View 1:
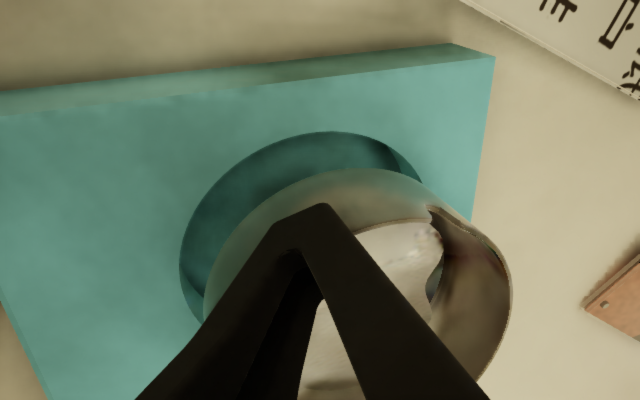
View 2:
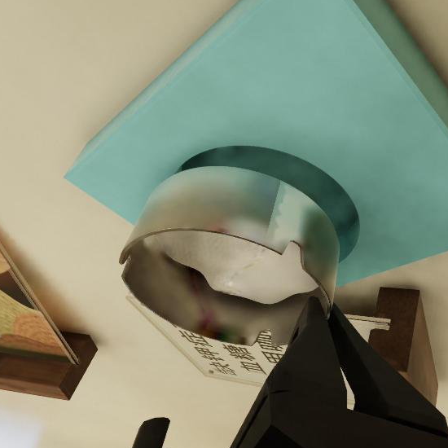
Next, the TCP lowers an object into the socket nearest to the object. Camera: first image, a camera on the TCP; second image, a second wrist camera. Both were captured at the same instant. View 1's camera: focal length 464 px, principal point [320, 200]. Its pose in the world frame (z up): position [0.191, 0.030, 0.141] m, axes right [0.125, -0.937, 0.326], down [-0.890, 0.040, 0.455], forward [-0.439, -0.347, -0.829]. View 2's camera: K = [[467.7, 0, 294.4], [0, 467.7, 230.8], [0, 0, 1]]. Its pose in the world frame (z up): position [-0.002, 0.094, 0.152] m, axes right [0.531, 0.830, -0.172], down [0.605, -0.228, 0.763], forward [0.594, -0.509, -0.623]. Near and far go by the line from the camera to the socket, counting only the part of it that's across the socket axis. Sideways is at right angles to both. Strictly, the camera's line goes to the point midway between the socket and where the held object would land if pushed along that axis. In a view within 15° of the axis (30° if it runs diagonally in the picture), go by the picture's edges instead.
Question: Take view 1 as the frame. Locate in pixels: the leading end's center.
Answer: [337, 285]

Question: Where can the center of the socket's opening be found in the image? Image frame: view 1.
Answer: [314, 255]

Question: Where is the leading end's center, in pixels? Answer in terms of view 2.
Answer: [243, 235]

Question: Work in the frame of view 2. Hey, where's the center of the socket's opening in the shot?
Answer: [262, 220]

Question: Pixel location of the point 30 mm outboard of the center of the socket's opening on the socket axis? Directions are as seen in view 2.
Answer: [246, 277]

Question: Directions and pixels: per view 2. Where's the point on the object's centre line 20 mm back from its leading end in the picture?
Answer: [231, 275]

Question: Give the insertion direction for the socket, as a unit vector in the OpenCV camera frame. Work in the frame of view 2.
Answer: [0.17, -0.76, 0.62]

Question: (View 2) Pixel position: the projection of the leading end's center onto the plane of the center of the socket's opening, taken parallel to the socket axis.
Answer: [249, 216]

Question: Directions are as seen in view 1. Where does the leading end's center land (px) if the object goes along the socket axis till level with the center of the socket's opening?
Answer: [325, 266]

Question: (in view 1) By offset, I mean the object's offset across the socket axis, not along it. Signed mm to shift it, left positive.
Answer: 1.3 mm

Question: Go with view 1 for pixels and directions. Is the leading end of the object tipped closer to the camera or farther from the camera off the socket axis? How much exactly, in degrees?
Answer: 0.4° farther

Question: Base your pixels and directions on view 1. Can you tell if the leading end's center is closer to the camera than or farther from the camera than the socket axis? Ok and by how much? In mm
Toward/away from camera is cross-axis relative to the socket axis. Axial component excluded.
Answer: 6.0 mm farther

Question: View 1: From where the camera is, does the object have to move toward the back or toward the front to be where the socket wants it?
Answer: front

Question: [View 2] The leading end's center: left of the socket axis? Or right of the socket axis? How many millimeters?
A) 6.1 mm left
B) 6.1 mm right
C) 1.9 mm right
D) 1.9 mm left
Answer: A

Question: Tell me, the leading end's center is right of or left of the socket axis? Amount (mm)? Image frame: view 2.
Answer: 6.1 mm left
